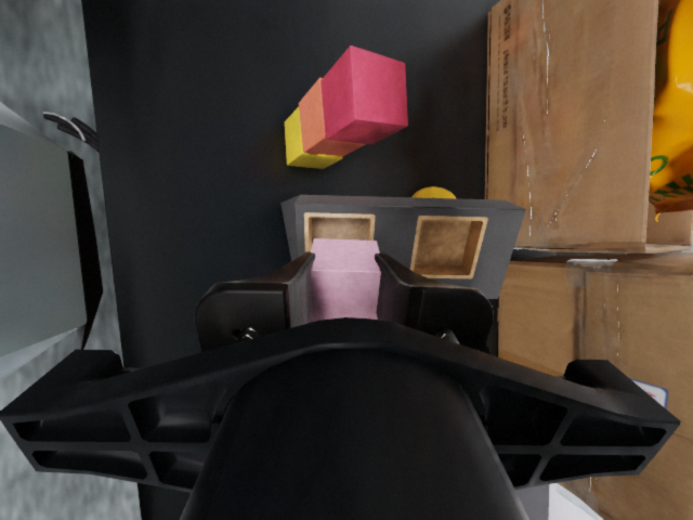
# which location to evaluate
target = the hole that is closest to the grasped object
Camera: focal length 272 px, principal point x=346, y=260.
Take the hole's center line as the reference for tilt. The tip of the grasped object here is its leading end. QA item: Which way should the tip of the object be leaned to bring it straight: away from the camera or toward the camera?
The tip should be leaned 4.3° away from the camera.

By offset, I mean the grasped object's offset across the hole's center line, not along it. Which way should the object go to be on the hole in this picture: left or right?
left

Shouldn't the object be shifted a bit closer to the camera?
Yes

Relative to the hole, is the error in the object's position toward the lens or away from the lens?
Away from the lens
